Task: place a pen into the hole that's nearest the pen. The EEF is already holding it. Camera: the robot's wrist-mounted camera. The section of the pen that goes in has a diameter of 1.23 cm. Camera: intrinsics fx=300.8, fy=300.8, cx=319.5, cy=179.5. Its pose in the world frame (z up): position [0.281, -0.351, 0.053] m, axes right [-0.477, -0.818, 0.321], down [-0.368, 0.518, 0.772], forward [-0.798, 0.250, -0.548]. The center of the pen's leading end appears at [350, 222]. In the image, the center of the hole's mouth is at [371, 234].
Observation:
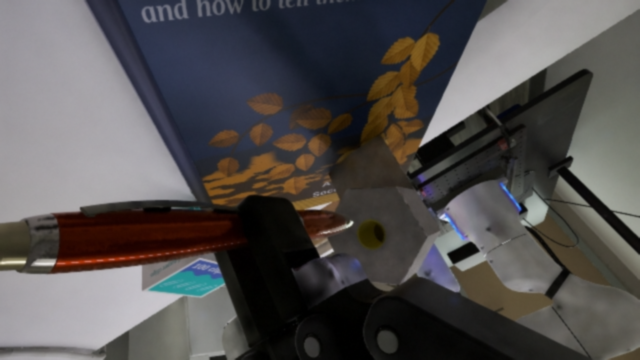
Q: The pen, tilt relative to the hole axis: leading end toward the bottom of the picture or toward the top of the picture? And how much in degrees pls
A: Down, 1°

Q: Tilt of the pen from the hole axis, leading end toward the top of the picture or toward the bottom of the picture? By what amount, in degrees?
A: Down, 1°
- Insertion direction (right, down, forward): [0.51, 0.07, 0.86]
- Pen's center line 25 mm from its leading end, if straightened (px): [328, 224]

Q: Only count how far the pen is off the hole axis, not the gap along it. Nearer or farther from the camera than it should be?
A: farther

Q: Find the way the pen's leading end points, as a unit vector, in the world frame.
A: [-0.96, -0.16, -0.23]

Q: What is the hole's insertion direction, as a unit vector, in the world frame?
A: [-0.95, -0.16, -0.25]

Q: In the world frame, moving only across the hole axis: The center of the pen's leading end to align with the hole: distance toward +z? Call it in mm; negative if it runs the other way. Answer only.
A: 9.4
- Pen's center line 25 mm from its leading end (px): [327, 223]
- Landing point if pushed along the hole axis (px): [360, 220]
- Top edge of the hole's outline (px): [368, 221]

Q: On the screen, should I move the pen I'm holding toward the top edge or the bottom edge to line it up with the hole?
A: bottom

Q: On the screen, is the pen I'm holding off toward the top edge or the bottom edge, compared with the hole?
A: top

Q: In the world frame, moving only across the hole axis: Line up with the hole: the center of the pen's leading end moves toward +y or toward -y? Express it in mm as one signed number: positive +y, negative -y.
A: -1.5
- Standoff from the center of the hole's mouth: 14.6 mm
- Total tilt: 1°
